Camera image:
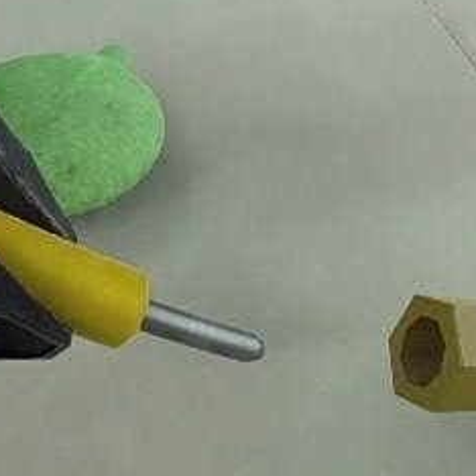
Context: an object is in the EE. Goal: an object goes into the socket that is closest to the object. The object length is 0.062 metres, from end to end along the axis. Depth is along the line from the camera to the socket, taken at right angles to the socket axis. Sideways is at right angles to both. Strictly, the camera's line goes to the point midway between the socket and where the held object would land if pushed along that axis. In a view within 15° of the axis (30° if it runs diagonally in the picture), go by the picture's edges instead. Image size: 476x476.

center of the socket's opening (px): [421, 351]
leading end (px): [260, 351]
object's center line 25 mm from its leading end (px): [145, 315]
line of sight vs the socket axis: 53.5°
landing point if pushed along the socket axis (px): [410, 363]
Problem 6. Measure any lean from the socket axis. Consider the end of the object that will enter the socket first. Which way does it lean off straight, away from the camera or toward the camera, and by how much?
Away from the camera, 11.4°
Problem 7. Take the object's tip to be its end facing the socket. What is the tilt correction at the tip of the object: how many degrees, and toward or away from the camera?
11.4° toward the camera
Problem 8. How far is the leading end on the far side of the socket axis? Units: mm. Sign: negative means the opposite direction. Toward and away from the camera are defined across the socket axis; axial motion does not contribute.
+3.7
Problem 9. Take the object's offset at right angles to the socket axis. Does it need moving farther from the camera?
No.
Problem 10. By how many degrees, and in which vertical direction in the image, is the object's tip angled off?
8.1° down
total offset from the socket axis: 4.5 mm
